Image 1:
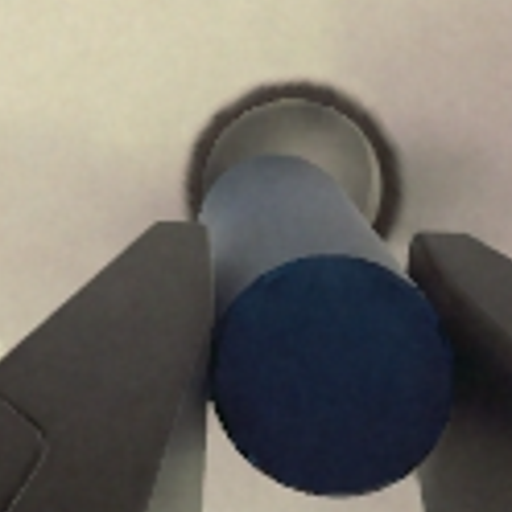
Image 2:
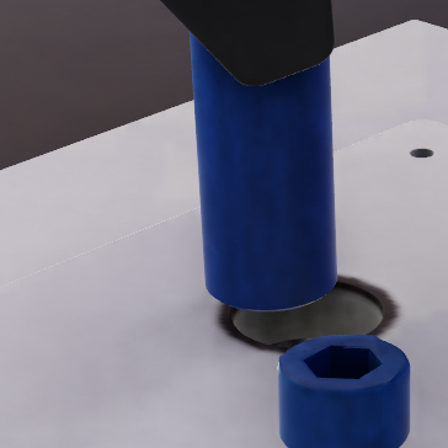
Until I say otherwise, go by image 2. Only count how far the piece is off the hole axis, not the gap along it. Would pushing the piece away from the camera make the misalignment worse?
Yes
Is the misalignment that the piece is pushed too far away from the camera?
Yes
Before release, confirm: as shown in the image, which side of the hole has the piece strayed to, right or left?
Left
